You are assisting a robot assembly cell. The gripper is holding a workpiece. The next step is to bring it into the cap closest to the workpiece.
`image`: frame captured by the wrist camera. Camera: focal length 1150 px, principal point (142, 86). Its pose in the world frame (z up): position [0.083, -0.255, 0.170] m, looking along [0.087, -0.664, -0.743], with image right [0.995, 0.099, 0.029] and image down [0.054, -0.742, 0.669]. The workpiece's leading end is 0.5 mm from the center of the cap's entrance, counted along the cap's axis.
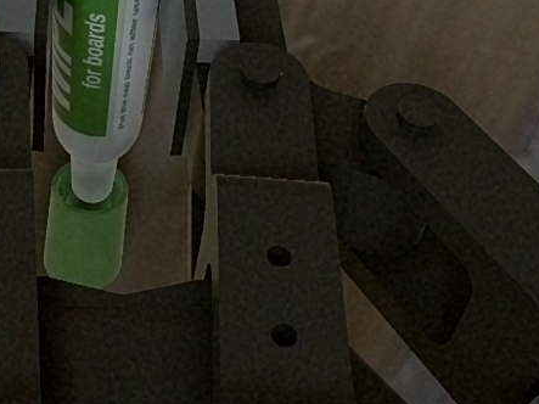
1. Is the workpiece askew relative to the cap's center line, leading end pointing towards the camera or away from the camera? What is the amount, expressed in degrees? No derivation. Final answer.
away, 12°
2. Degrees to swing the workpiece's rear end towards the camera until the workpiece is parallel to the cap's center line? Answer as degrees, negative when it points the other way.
-12
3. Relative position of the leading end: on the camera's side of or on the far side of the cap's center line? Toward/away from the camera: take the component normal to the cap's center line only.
camera's side
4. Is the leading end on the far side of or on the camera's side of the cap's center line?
camera's side
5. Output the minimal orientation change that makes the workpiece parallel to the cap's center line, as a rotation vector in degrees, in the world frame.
[-12, 0, -2]
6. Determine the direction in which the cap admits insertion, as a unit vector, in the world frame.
[0.00, -1.00, 0.00]
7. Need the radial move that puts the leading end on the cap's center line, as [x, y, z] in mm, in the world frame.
[0.8, 0.0, -5.4]
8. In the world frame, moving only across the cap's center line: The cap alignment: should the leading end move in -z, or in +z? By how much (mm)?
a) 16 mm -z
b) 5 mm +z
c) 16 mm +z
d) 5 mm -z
d
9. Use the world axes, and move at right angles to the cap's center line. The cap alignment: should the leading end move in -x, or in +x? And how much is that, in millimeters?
+x, 1 mm
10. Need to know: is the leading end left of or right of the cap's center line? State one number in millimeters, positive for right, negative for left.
0
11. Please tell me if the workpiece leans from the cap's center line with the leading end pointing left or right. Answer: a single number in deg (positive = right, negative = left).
1
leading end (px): (86, 203)
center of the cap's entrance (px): (90, 186)
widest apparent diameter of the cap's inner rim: 66 px
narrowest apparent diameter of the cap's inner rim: 48 px
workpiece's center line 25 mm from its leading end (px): (91, 134)
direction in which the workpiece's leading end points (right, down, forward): [-0.08, 0.59, 0.80]
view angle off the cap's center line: 43°
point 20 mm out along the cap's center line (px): (97, 115)
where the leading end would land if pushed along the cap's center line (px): (86, 205)
